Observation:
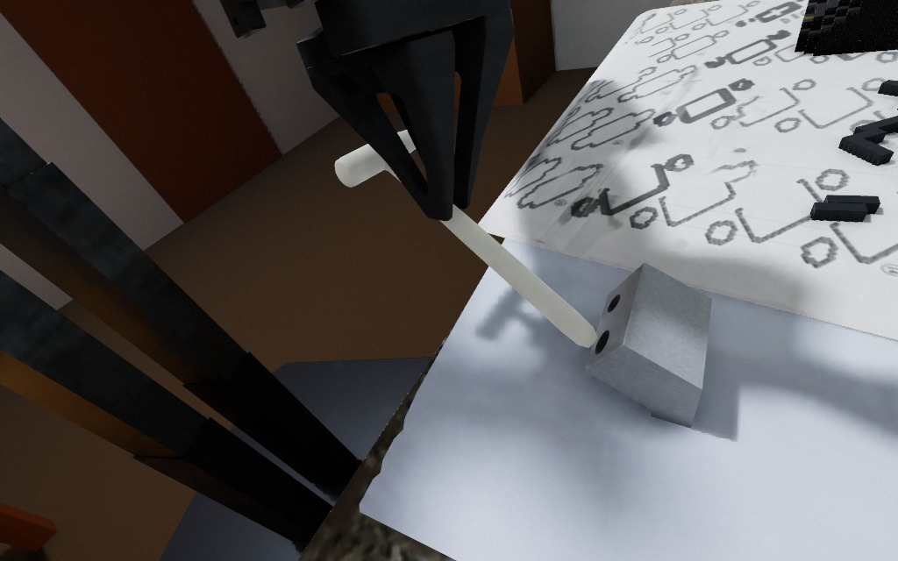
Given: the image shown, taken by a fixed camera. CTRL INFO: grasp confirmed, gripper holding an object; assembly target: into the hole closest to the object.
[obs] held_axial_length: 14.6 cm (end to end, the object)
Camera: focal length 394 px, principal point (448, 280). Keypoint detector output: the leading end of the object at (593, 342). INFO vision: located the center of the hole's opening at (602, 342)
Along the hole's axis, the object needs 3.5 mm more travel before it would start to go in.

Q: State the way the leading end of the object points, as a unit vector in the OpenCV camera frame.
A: [0.71, 0.67, -0.22]
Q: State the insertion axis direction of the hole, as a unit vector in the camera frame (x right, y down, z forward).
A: [0.86, 0.50, -0.08]
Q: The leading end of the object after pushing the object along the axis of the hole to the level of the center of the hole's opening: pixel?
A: (600, 346)
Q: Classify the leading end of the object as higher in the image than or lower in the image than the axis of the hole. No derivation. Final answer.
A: Lower
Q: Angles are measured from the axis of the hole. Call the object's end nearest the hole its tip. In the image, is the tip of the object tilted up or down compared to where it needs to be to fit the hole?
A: down
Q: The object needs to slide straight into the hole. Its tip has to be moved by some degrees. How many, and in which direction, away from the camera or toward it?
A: 9 degrees, away from the camera.
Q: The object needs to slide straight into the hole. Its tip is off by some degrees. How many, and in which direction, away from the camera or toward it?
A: 9 degrees, toward the camera.
